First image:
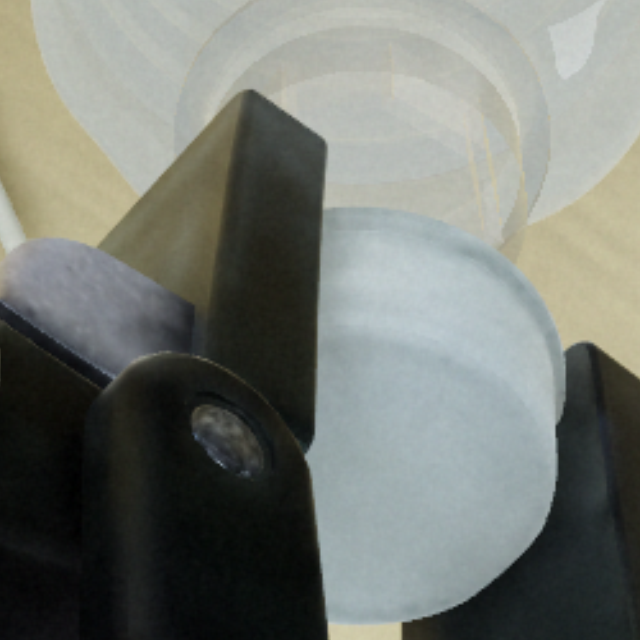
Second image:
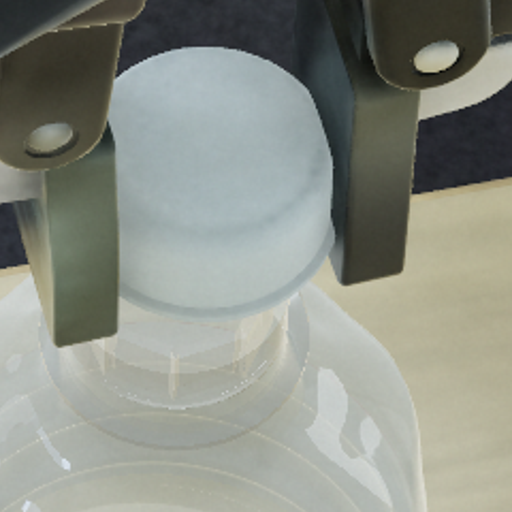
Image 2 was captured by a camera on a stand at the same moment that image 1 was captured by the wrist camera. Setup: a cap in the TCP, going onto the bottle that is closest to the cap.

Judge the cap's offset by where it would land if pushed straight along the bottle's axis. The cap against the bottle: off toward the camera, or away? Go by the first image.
away
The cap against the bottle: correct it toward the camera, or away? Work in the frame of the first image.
toward the camera
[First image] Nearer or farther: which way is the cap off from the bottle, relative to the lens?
Farther
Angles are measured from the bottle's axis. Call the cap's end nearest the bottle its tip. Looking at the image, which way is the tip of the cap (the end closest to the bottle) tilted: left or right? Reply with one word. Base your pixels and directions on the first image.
right
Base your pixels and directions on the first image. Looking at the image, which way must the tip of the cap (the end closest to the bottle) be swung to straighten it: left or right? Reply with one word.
left
